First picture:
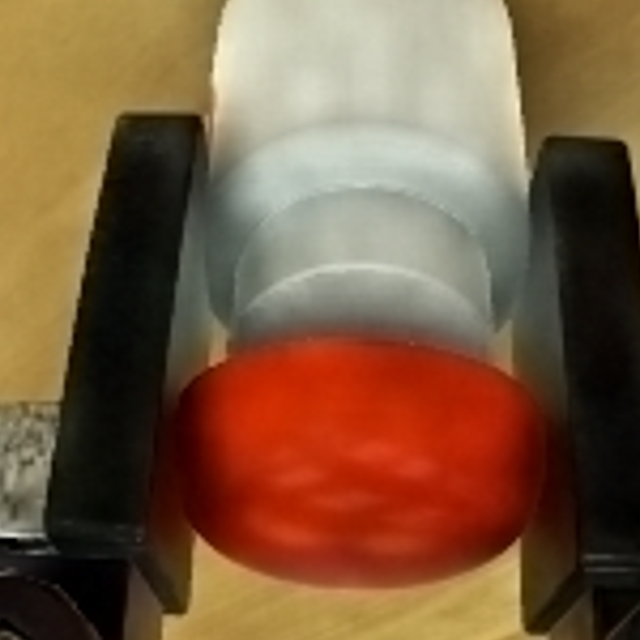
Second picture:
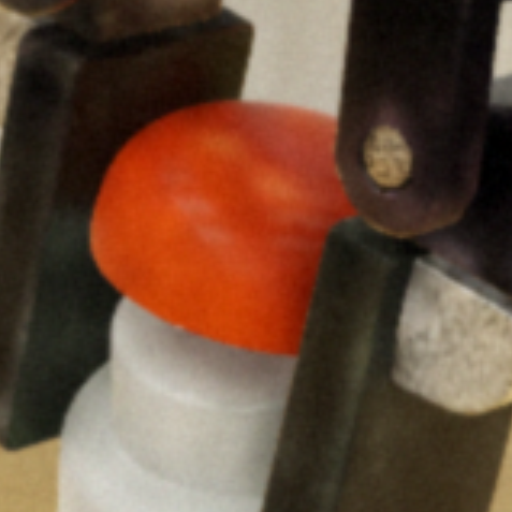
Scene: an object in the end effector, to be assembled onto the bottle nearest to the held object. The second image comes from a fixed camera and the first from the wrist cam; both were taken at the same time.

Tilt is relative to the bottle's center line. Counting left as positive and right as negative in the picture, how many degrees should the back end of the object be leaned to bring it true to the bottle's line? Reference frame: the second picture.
10°

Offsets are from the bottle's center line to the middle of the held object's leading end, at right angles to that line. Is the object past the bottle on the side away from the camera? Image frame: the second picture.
Yes

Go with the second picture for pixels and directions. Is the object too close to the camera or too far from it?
Too far

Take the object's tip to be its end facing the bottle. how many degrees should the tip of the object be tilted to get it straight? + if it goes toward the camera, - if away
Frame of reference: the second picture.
-9°

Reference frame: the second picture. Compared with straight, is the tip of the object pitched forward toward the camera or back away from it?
The tip is pitched forward toward the camera.

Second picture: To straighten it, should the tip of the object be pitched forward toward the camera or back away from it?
The tip should be pitched back away from the camera.

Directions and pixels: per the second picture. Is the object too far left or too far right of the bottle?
right

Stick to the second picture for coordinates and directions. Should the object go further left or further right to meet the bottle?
left

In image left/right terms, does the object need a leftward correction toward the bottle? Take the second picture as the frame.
Yes
